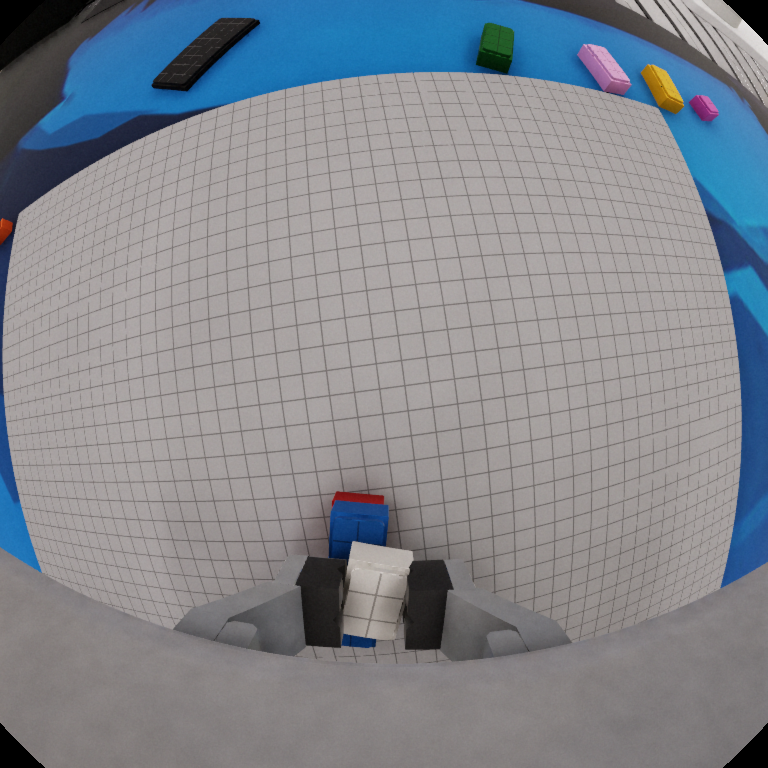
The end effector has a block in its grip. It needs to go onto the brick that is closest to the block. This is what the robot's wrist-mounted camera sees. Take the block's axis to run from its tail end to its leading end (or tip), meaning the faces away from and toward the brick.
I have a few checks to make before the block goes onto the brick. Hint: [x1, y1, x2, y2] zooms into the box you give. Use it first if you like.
[270, 460, 560, 750]
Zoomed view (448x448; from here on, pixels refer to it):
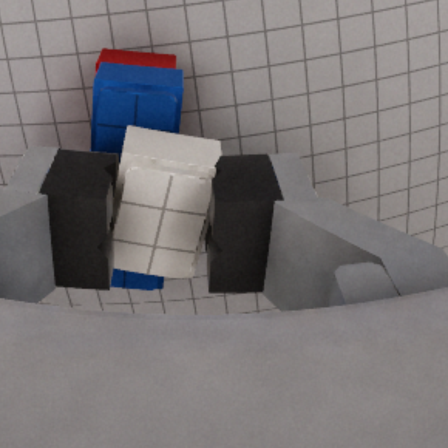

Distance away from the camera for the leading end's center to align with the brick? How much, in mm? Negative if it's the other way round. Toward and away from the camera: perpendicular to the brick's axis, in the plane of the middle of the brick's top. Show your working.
Leading end at [161, 189], brick at [129, 202]
Gap along the axis ≈ 3.2 mm
Pushed straight on, it lands at [161, 180]
Its miss has a component of 25.5 px nearer to the camera
Scale that way ≈ 4.42 px/mm
Offset = 25.5 / 4.42 = 5.8 mm
So: +5.8

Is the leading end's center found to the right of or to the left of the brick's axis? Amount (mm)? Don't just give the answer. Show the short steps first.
Leading end at [161, 189], brick at [129, 202]
Gap along the axis ≈ 3.2 mm
Pushed straight on, it lands at [161, 180]
Its miss has a component of 29.6 px to the right
Scale that way ≈ 5.54 px/mm
Offset = 29.6 / 5.54 = 5.3 mm
So: 5.3 mm right

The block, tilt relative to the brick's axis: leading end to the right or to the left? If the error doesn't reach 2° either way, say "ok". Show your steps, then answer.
Leading end at [161, 189]
10 mm back along its center line: [159, 222]
If it were straight, that would be at [159, 221]
The difference has a component of 0.4 px to the right
At about 6.35 px/mm, that's 0.4 / 6.35 = 0.1 mm
Its tail end leans asin(0.1 / 10) = 1° that way, so its leading end points to the left
So: ok

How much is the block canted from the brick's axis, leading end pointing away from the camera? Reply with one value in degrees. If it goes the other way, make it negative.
-1

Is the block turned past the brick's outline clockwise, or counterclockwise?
clockwise

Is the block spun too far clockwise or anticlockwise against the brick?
clockwise

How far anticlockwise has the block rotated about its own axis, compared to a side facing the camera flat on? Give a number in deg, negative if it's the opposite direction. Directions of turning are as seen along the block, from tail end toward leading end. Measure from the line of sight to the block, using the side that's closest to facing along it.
-8
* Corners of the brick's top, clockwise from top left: [96, 88], [178, 96], [158, 292], [89, 285]
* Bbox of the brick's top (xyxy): [89, 88, 178, 292]
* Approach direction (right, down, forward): [0.01, 0.00, 1.00]
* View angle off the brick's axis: 34°
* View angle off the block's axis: 33°
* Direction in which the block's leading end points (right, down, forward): [0.00, -0.02, 1.00]
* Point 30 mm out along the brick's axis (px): [111, 312]
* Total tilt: 1°
